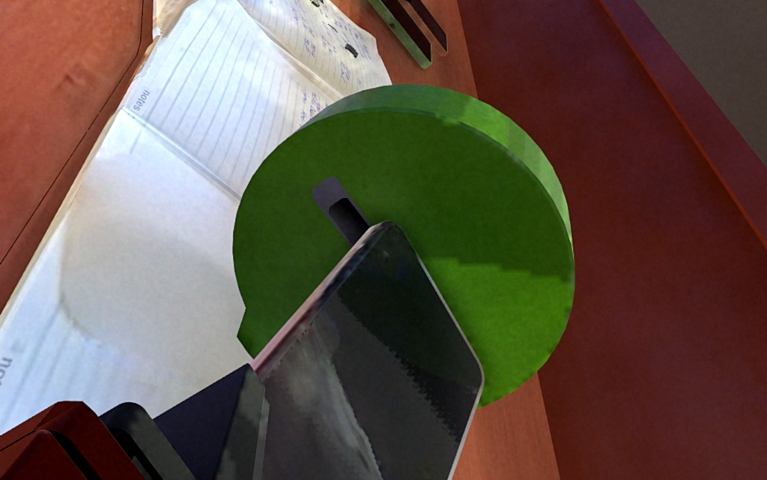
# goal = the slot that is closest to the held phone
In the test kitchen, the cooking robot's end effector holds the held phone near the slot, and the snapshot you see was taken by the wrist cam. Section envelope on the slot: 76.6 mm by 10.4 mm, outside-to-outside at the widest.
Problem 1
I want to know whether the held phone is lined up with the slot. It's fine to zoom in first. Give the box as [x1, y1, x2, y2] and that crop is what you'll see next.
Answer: [230, 60, 650, 480]
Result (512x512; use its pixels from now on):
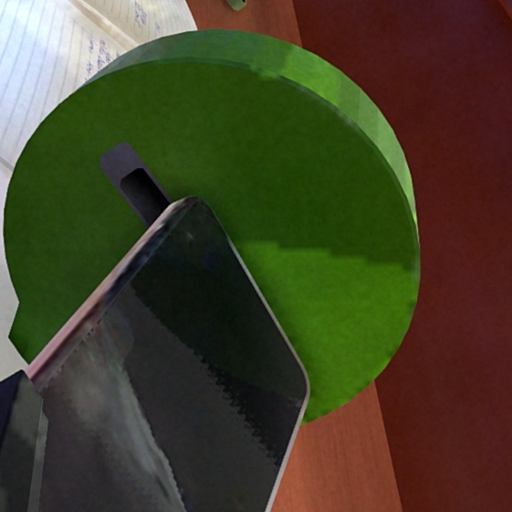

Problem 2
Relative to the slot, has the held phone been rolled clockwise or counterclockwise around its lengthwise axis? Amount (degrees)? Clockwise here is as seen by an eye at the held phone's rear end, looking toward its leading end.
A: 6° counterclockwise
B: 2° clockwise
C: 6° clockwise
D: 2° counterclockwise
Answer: C

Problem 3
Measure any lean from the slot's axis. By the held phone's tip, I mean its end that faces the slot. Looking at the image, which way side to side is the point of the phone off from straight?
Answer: Right

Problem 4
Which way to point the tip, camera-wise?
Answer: Away from the camera.

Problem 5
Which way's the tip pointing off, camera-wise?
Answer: Toward the camera.

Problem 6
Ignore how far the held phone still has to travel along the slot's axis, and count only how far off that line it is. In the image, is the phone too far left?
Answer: No

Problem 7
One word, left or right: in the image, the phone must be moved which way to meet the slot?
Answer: left

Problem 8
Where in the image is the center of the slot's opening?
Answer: (200, 267)

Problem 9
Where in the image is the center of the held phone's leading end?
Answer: (247, 292)

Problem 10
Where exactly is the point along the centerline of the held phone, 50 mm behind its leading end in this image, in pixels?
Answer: (195, 387)

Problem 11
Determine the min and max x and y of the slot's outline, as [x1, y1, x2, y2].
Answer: [116, 165, 280, 361]

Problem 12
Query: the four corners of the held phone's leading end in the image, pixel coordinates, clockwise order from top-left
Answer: (182, 206), (206, 195), (310, 374), (285, 381)

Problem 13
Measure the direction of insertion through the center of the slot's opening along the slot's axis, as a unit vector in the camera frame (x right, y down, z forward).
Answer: [0.21, -0.42, 0.88]

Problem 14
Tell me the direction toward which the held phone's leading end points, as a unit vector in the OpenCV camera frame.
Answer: [0.34, -0.42, 0.84]

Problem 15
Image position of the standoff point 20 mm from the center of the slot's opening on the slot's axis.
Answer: (187, 299)

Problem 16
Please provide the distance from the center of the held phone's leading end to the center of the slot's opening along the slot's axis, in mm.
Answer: 5.1 mm

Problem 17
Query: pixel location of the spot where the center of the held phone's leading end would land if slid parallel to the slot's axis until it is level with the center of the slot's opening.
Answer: (249, 284)
